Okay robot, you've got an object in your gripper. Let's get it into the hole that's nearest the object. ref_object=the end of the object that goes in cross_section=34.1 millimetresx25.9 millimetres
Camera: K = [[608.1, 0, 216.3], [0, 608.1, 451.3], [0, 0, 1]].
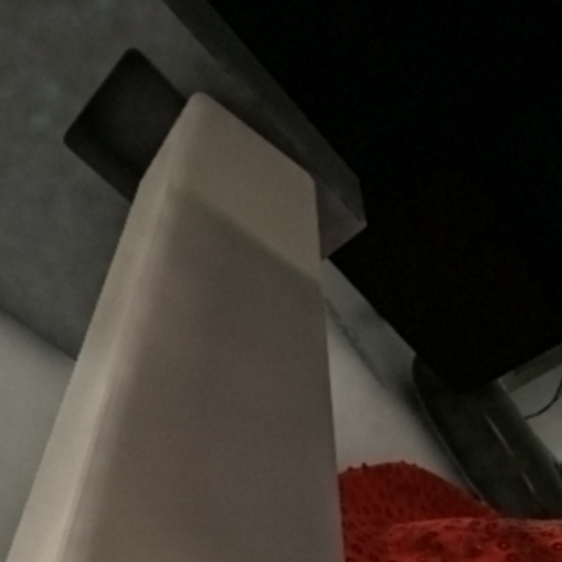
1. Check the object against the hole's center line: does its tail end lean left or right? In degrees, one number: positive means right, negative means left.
-0.9

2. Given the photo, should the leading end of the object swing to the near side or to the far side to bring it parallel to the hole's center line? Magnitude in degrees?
1.1° to the near side

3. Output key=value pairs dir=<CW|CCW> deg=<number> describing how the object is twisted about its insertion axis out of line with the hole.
dir=CCW deg=9.7

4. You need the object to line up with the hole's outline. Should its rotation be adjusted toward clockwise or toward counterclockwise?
It should be adjusted toward clockwise.
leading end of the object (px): (227, 179)
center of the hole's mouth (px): (156, 154)
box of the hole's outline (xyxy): [59, 42, 251, 242]
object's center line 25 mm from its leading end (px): (219, 230)
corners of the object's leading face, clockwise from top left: (200, 86), (314, 175), (249, 255), (143, 182)
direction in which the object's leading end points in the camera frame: [0.08, -0.73, 0.67]
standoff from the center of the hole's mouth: 2.3 mm
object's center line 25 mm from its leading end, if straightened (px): (220, 233)
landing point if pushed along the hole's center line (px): (228, 174)
